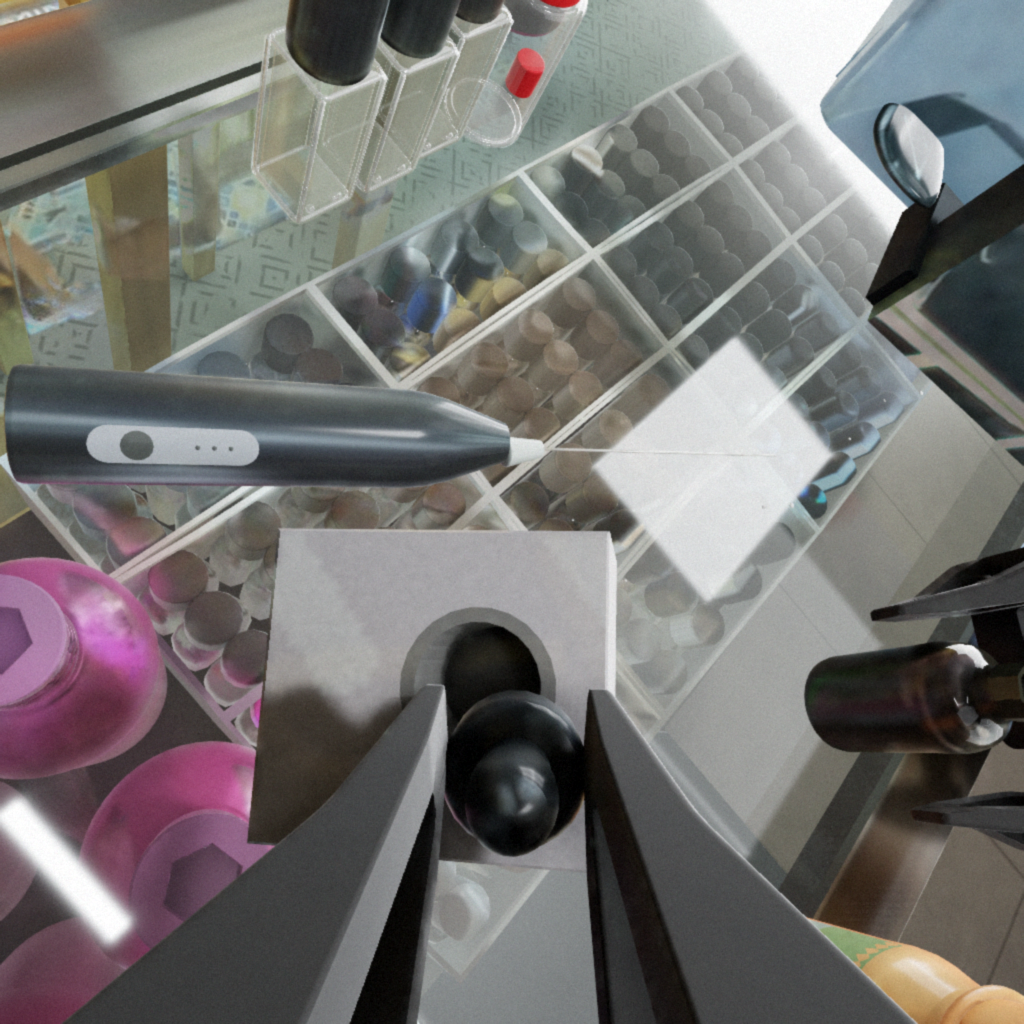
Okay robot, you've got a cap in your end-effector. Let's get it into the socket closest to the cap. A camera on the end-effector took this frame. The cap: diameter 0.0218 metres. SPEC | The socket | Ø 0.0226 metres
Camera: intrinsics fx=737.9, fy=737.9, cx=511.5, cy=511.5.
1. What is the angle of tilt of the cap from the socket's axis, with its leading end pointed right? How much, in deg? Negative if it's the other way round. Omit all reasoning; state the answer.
-8

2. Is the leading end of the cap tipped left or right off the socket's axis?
left

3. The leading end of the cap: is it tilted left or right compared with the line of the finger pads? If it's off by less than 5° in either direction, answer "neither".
neither

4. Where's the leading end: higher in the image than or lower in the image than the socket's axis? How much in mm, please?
11.0 mm lower

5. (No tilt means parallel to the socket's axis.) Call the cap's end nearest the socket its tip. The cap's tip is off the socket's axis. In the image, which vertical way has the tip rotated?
Up

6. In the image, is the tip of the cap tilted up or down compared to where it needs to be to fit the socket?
up
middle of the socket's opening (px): (476, 687)
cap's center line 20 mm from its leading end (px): (513, 787)
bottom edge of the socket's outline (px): (475, 755)
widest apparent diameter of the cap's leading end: 139 px
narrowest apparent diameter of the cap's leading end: 133 px
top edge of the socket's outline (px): (477, 621)
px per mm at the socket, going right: 5.6

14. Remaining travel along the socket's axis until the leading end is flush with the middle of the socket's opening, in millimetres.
Hard to tell when looking along the axis: about 2 to 16 mm. A look from the side would help.
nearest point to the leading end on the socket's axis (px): (470, 688)
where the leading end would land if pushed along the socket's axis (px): (520, 754)
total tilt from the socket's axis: 9°
